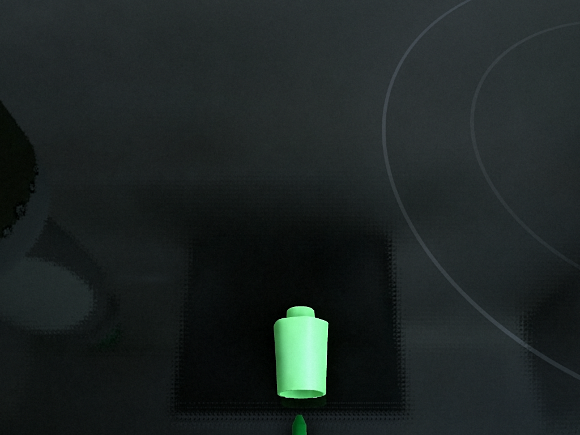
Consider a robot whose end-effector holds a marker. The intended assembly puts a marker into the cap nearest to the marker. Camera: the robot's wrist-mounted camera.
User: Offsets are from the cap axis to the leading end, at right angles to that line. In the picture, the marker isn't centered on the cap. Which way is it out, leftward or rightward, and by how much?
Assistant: Leftward, 0.8 mm

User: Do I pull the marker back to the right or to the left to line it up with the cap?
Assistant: right

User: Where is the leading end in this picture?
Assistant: (299, 415)

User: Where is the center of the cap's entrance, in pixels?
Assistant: (301, 394)

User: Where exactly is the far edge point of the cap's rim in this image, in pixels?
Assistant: (301, 398)

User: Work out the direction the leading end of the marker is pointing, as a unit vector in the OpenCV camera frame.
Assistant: [0.00, -0.86, 0.51]

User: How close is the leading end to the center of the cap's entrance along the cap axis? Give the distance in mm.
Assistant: 6.6 mm

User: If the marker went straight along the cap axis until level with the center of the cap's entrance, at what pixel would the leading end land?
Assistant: (299, 393)

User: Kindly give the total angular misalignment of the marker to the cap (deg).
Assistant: 0.8°
